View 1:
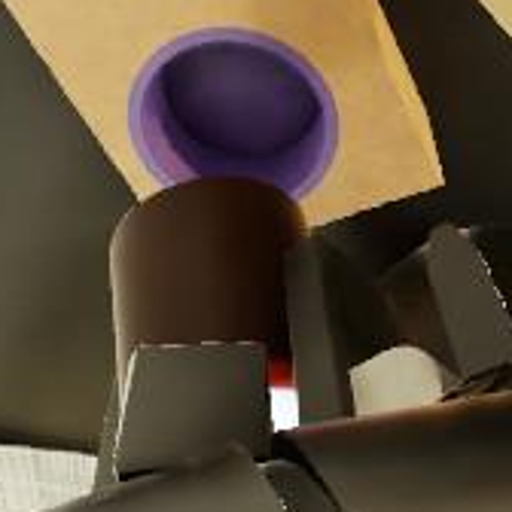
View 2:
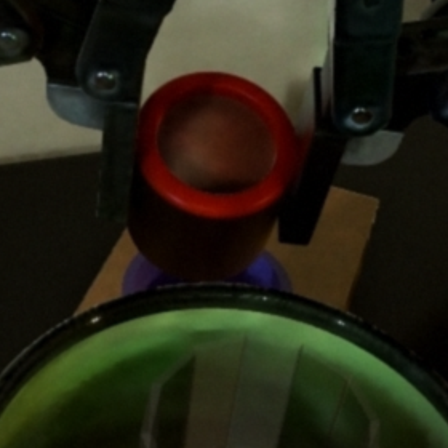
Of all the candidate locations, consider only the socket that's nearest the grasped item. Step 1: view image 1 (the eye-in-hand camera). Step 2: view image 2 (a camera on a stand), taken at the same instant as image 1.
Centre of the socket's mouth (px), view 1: (230, 129)
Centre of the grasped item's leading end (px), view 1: (210, 246)
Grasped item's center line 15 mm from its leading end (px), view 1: (223, 311)
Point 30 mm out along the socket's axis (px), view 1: (210, 204)
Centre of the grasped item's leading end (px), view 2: (199, 213)
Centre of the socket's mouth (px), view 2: (207, 289)
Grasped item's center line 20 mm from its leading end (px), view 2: (209, 175)
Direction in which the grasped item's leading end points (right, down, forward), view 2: [-0.15, 0.38, 0.91]
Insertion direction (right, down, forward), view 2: [-0.09, 0.68, 0.73]
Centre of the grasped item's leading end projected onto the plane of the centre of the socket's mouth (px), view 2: (190, 302)
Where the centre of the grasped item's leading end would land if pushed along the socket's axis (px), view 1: (233, 156)
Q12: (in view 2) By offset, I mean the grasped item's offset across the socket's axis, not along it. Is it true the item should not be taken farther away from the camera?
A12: No
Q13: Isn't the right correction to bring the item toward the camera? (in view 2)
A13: No
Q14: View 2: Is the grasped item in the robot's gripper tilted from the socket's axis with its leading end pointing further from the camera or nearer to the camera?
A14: Further
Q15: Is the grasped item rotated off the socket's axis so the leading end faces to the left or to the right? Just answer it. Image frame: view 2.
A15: Left
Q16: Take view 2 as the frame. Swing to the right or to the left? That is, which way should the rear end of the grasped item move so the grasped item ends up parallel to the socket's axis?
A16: Left
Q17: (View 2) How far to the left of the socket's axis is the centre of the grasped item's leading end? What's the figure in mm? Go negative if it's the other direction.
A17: 5
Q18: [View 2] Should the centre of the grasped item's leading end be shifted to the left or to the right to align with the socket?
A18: Right
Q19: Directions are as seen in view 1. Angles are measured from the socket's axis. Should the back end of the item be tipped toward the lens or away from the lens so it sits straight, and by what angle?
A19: Toward the lens, 7°
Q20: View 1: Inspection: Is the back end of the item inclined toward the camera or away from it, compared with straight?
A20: The back end is inclined 7° away from the camera.
